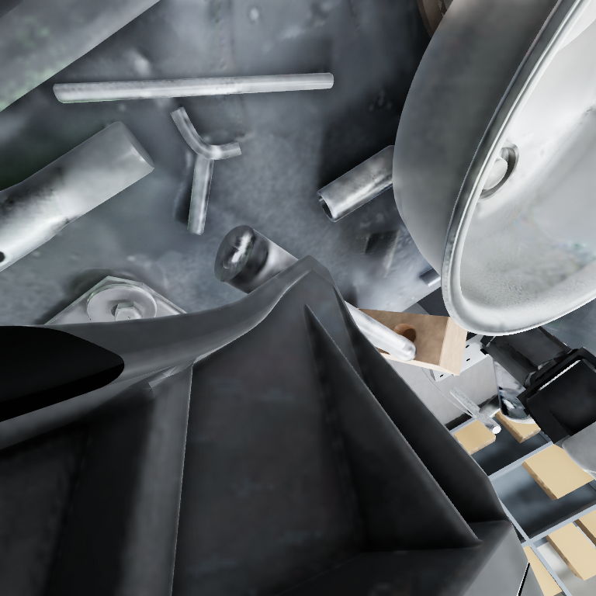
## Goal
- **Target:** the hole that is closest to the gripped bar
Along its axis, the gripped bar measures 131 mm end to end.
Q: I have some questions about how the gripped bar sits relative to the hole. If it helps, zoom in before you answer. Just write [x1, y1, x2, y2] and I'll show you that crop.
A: [340, 300, 440, 400]
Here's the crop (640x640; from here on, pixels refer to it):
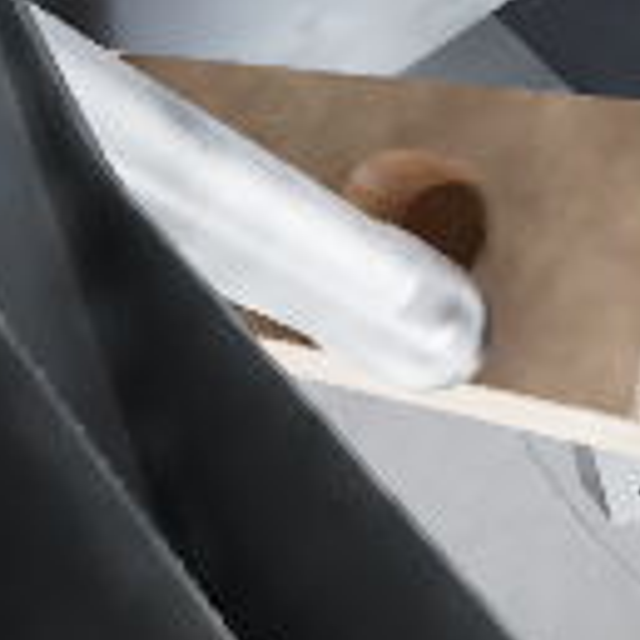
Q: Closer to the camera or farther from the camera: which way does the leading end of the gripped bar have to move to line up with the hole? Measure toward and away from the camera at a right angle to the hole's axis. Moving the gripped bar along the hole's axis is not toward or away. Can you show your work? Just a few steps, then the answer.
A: Leading end at (418, 319), hole at (409, 220)
Gap along the axis ≈ 2.9 mm
Pushed straight in, it lands at (433, 326)
Its miss has a component of 70.6 px closer to the camera
Scale that way ≈ 9.72 px/mm
Offset = 70.6 / 9.72 = 7.3 mm
=> farther
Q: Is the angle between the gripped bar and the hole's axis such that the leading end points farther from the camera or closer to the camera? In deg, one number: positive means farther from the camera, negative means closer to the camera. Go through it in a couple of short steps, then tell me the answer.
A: Leading end at (418, 319)
50 mm back along its center line: (171, 177)
If it were straight, that would be at (121, 175)
The difference has a component of 43.4 px closer to the camera
At about 10.73 px/mm, that's 43.4 / 10.73 = 4.0 mm
Its back end leans asin(4.0 / 50) = 5° that way, so its leading end points farther from the camera
=> 5
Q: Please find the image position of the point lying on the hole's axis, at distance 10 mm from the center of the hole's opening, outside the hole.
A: (360, 193)
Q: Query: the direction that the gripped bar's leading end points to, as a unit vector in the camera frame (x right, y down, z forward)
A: [0.64, 0.34, 0.69]
